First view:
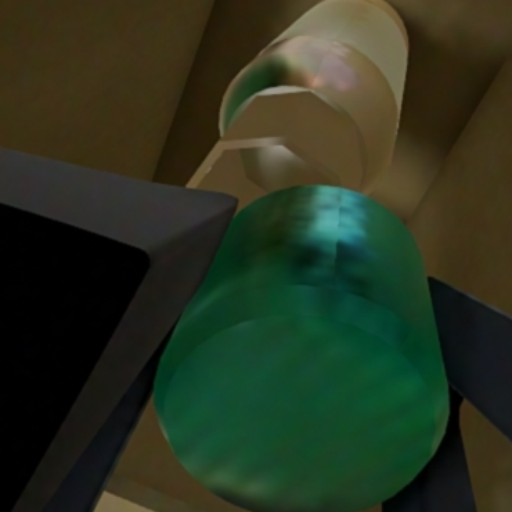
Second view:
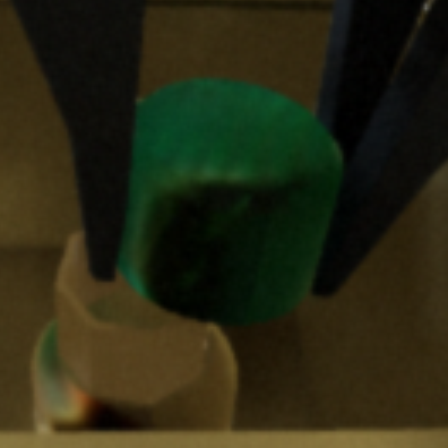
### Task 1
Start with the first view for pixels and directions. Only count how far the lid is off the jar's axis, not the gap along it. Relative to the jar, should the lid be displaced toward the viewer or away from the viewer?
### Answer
Toward the viewer
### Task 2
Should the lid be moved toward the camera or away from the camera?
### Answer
toward the camera
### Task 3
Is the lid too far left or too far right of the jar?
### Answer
right
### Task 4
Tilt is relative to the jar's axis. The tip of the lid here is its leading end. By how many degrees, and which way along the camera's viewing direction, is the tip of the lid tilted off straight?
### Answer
5° away from the camera
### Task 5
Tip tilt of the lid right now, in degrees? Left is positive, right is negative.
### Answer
+6°
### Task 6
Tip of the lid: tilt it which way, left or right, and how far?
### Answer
6° to the right
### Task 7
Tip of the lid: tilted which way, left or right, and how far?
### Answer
6° to the left
